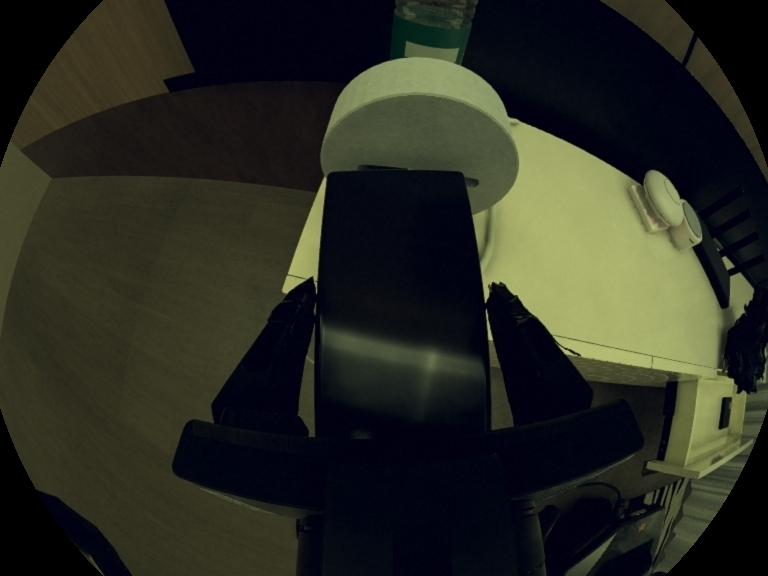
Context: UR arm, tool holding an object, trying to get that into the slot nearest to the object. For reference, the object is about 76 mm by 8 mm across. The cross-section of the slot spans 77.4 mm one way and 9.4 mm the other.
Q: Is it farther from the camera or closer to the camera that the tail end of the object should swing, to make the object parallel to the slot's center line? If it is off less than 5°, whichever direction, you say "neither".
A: neither
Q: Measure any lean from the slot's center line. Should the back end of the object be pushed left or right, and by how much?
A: Left, 5.8°
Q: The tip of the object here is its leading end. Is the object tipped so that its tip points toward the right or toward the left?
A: Its tip points toward the left.
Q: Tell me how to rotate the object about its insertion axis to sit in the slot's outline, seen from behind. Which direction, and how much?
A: Clockwise, 3.0 degrees
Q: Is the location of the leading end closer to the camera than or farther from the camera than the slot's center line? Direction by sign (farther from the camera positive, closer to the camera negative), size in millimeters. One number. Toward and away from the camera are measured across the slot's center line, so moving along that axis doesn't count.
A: -16.0
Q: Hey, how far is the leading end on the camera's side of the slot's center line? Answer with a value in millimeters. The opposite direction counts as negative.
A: 16.0
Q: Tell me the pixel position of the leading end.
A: (396, 171)
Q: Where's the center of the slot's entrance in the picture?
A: (419, 174)
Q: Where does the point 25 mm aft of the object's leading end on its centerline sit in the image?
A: (398, 208)
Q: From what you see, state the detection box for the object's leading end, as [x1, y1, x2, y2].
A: [328, 169, 462, 177]
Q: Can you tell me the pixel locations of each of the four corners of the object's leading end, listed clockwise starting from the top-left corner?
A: (328, 169), (462, 169), (460, 176), (330, 177)
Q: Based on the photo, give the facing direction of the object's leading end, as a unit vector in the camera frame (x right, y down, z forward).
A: [-0.02, -0.96, 0.29]
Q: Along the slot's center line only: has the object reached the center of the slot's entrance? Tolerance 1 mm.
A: no
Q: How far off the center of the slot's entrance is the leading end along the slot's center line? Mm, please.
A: 11.6 mm
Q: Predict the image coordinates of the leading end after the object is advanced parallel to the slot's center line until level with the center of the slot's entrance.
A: (397, 156)
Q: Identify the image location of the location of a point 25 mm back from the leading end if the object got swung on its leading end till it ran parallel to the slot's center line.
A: (393, 208)
